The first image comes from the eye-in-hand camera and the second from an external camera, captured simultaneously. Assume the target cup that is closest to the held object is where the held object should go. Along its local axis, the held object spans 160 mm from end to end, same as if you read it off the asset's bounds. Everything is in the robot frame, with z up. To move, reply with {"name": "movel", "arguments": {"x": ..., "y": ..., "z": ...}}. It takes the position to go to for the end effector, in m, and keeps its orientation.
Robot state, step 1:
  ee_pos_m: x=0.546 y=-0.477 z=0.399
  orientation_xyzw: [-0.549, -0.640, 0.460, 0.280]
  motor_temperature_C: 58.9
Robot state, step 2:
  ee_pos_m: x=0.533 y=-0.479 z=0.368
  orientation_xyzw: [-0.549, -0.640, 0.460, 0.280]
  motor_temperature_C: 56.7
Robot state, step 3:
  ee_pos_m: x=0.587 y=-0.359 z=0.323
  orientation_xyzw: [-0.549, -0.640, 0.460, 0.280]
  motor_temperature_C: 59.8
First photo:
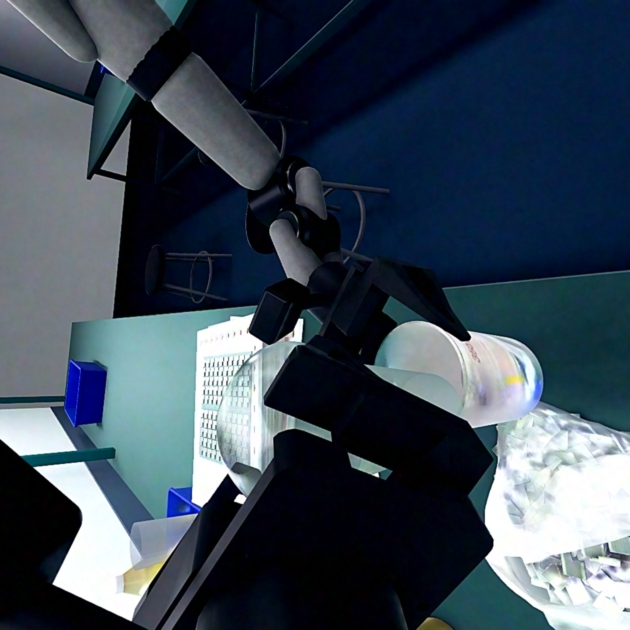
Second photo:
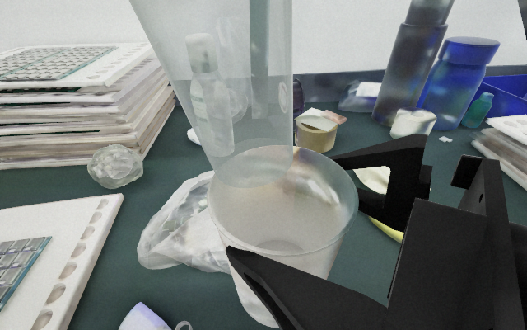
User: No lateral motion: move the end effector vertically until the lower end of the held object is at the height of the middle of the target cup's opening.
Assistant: {"name": "movel", "arguments": {"x": 0.587, "y": -0.359, "z": 0.319}}
